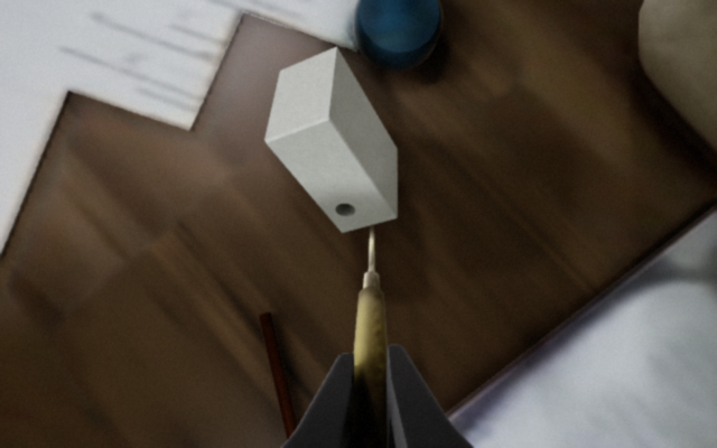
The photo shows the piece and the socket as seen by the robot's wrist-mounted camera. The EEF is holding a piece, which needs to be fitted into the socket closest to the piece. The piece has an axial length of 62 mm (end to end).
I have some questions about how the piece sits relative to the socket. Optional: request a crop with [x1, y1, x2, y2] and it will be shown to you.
[280, 190, 410, 320]
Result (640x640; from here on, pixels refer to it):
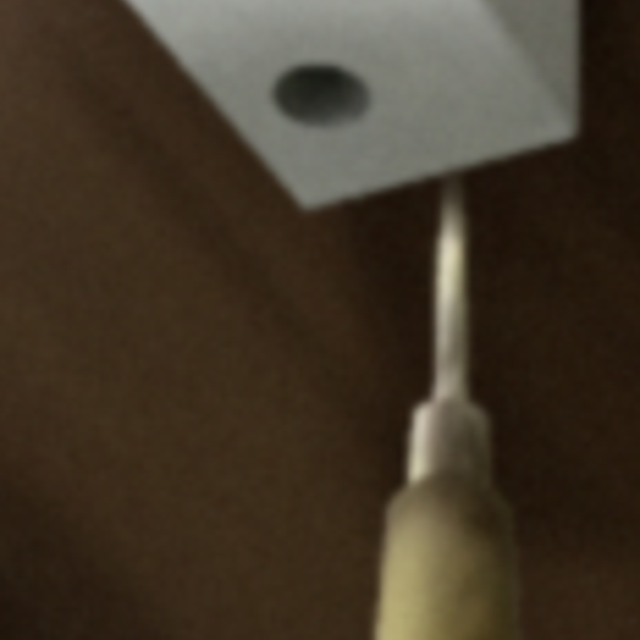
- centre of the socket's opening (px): (321, 96)
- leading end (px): (453, 167)
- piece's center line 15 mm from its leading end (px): (451, 392)
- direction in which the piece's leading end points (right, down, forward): [0.02, -0.81, 0.59]
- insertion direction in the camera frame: [0.04, -0.79, 0.61]
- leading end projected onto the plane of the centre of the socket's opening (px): (453, 154)
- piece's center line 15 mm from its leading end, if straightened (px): (445, 388)
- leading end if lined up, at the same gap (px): (320, 109)

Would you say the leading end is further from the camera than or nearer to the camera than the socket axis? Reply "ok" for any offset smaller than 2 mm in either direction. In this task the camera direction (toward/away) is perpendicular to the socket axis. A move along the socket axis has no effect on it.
further
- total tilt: 2°
